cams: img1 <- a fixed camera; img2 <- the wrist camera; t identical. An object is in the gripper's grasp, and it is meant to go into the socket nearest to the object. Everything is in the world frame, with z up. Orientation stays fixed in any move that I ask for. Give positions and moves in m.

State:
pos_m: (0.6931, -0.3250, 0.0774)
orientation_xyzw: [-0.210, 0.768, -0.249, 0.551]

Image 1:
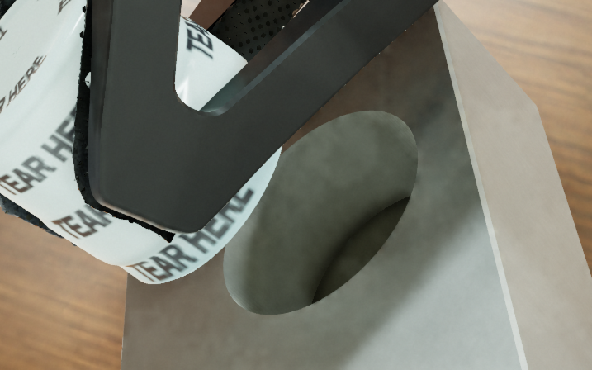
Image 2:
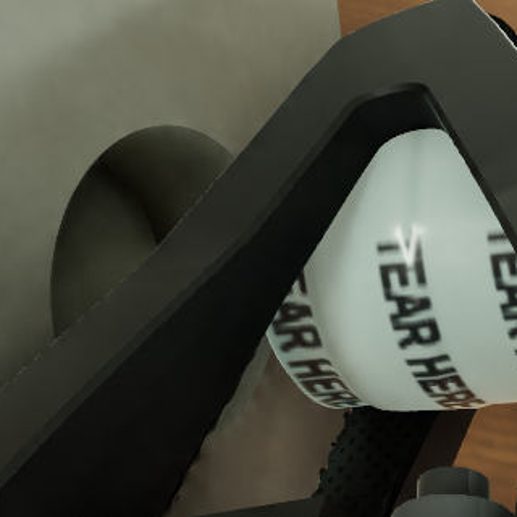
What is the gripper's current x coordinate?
0.6931 m
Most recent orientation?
[-0.210, 0.768, -0.249, 0.551]
